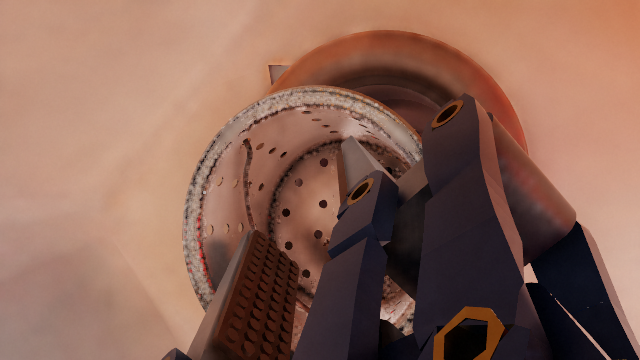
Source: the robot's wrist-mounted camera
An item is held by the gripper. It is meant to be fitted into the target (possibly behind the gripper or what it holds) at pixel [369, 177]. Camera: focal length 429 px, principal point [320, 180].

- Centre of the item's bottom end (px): [346, 223]
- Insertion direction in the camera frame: [0.32, -0.05, 0.95]
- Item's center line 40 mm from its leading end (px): [304, 228]

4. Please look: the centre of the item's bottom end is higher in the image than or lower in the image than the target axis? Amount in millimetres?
Lower, 16.3 mm

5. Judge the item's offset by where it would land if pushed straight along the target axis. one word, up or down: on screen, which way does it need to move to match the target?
up
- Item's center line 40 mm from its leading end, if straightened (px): [308, 246]

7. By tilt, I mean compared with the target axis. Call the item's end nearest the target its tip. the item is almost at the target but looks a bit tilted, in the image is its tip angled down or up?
its tip is angled down.

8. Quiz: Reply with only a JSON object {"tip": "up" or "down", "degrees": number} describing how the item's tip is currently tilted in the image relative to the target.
{"tip": "down", "degrees": 6.8}

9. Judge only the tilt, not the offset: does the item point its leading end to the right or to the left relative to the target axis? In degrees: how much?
Right, 1.8 degrees
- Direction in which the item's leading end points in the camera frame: [0.35, 0.06, 0.94]
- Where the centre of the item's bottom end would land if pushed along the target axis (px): [356, 218]
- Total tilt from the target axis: 7.1 degrees
